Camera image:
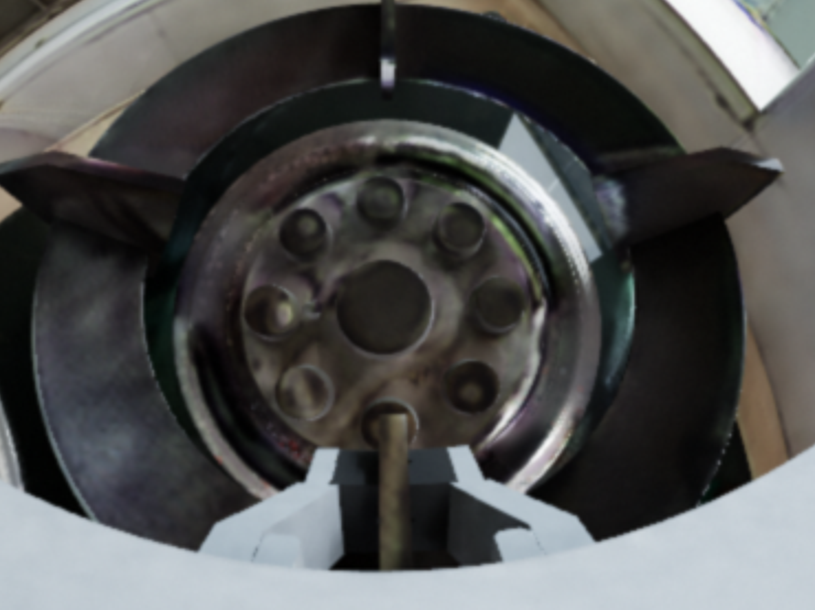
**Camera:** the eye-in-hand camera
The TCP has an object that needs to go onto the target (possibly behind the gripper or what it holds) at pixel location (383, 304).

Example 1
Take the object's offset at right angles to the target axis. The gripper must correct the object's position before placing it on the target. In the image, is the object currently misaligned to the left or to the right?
To the right
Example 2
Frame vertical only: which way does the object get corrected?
Toward the bottom
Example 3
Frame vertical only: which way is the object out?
Toward the top
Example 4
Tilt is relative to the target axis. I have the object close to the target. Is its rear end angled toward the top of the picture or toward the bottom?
Top
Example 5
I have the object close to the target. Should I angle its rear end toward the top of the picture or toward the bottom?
Bottom
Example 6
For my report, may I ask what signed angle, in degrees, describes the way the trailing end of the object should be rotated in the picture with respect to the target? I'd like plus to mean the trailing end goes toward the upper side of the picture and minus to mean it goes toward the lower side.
-11°
